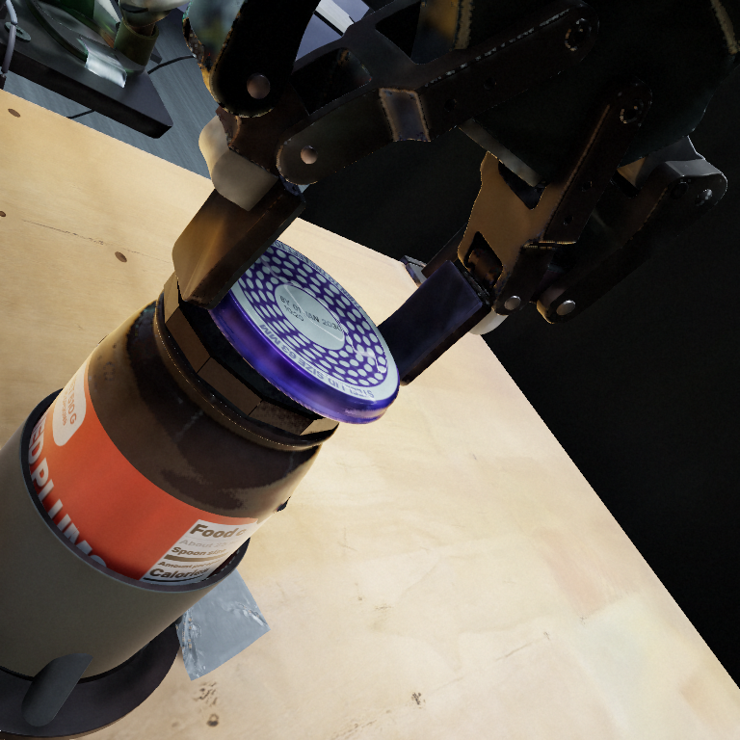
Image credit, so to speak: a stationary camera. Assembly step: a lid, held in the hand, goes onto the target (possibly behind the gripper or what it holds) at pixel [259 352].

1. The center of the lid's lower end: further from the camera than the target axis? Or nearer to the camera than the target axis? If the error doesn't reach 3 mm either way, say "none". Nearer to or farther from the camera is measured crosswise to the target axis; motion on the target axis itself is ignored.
Further

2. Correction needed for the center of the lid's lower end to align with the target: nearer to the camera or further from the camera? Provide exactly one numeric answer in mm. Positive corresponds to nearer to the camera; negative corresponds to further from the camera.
4.8

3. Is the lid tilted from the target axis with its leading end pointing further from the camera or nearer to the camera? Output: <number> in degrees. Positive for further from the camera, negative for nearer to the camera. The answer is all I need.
-1.0

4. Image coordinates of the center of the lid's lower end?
[298, 330]

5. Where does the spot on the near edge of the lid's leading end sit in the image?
[259, 375]

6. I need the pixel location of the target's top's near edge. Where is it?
[216, 398]

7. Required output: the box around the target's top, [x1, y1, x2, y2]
[160, 273, 343, 441]

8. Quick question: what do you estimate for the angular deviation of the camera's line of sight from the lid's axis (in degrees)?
65.6°

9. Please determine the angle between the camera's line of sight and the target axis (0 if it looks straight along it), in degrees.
61.0°

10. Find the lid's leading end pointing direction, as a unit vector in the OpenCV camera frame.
[-0.66, 0.64, 0.38]

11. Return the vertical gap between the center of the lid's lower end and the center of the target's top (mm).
10.9 mm

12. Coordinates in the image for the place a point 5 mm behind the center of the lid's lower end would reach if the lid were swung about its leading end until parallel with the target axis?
[309, 317]

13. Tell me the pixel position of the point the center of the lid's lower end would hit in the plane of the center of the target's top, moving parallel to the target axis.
[274, 355]
